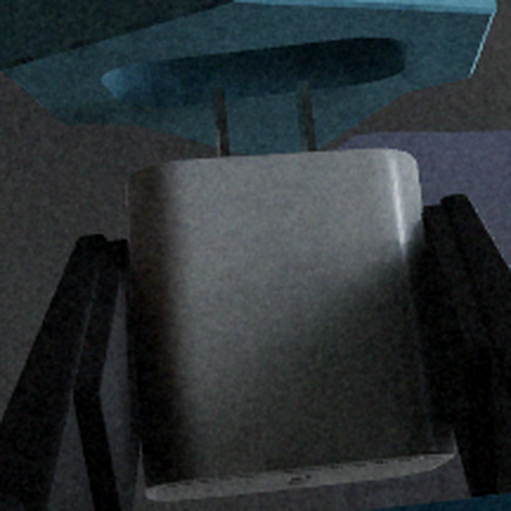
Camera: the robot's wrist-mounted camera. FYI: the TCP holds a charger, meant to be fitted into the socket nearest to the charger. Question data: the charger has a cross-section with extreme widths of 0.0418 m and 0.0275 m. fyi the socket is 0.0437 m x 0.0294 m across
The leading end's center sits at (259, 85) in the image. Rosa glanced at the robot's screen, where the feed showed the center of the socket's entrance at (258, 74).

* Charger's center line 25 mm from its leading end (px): (275, 244)
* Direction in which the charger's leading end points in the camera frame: [-0.12, -0.94, 0.31]
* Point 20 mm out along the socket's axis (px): (273, 208)
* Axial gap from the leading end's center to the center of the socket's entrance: 0.3 mm
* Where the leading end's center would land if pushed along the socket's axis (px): (259, 83)
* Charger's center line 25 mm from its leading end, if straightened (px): (277, 249)
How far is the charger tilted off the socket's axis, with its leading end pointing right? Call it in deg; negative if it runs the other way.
0
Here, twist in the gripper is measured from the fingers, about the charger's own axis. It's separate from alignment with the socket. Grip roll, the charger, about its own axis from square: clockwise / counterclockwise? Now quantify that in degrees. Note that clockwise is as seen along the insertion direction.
8 degrees clockwise
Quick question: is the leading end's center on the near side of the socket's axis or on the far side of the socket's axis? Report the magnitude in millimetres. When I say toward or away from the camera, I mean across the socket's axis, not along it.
5.7 mm to the far side
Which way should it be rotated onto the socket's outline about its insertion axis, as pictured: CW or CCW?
CCW
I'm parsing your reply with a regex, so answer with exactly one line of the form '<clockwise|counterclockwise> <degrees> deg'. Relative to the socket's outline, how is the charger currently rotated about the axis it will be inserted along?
clockwise 10 deg
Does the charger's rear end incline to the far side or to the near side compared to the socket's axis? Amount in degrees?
9 degrees to the near side
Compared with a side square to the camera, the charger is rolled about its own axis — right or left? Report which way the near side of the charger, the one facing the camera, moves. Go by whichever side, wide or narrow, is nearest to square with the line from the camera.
Right
